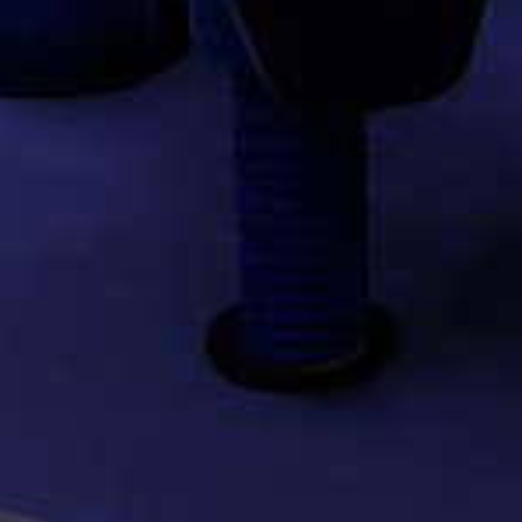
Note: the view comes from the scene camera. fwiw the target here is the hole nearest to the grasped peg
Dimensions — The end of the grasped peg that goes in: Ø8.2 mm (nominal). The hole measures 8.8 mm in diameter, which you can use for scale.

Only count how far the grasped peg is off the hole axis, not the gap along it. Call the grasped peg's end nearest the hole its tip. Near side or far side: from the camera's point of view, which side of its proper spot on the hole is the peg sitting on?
Near side
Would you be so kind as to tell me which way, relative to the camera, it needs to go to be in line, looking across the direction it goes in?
Away from the camera
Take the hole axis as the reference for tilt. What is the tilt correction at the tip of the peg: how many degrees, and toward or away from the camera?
5° away from the camera
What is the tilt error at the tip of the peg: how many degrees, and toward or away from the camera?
5° toward the camera
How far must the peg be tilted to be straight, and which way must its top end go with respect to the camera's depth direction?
5 degrees, top end toward the camera
